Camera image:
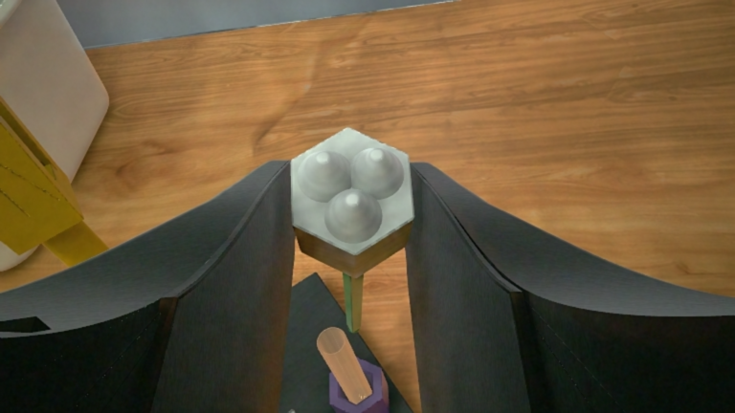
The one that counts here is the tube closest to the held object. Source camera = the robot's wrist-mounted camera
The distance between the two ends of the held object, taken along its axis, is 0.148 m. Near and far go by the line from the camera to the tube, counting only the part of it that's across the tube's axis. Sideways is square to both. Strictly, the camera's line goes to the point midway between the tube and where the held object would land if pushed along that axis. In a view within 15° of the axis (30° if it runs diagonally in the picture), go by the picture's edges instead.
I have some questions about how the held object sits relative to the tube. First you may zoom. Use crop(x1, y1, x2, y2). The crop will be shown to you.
crop(280, 250, 420, 390)
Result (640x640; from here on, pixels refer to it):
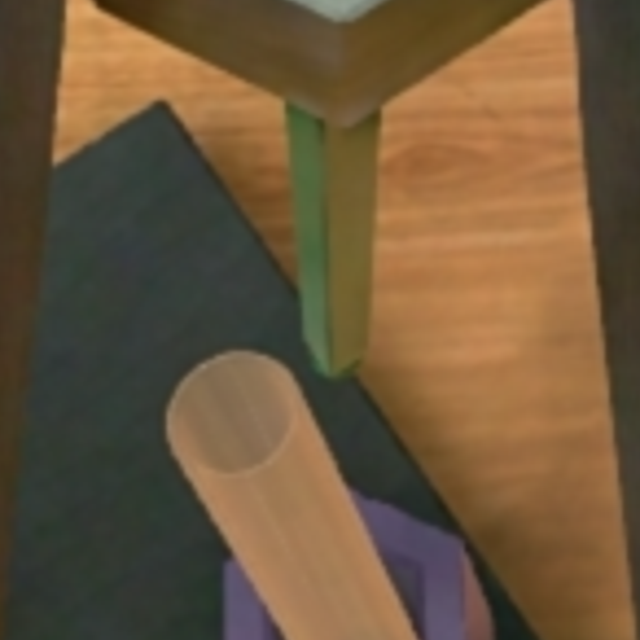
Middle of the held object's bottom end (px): (337, 354)
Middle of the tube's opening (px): (234, 415)
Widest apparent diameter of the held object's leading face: 52 px
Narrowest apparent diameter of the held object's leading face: 51 px
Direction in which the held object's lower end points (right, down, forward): [-0.02, 0.35, 0.94]
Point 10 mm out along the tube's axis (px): (209, 369)
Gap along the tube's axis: 20.2 mm
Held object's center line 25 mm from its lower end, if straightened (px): (276, 215)
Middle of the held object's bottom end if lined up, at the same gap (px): (182, 319)

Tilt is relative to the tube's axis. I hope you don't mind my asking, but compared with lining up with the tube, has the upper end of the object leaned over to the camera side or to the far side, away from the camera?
Camera side

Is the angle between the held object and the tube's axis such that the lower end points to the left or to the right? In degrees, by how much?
3° left

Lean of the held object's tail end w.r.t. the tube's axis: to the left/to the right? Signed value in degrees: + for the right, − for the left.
+3

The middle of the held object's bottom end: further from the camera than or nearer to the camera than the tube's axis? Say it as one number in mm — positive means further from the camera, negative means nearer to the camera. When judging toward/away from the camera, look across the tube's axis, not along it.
-9.5

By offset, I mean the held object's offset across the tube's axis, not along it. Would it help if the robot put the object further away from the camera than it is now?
Yes
